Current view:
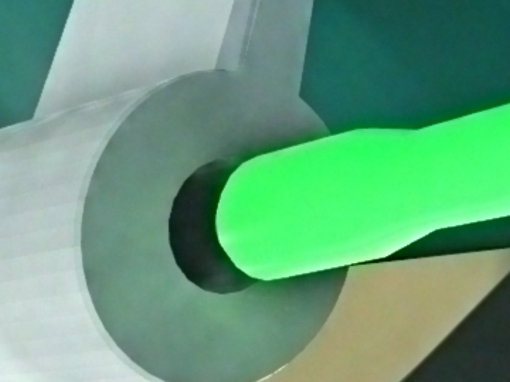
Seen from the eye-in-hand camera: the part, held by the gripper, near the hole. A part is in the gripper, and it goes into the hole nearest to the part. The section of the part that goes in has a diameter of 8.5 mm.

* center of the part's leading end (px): (246, 222)
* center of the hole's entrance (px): (228, 224)
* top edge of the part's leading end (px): (240, 171)
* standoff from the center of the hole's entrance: 1.5 mm
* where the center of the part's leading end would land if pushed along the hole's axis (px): (234, 224)
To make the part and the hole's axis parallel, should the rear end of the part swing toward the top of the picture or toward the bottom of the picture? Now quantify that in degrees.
down, 2°
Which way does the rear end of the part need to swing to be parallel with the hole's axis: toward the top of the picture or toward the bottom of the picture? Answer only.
down
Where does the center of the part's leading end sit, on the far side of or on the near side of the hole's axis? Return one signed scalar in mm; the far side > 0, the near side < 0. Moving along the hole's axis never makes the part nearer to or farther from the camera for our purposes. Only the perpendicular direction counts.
0.5
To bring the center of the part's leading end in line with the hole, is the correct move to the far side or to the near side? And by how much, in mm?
near side, 0.5 mm
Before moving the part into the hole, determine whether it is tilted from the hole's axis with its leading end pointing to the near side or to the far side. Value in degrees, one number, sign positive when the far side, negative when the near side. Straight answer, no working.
-4
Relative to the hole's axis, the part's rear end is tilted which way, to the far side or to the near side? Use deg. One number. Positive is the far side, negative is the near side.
4
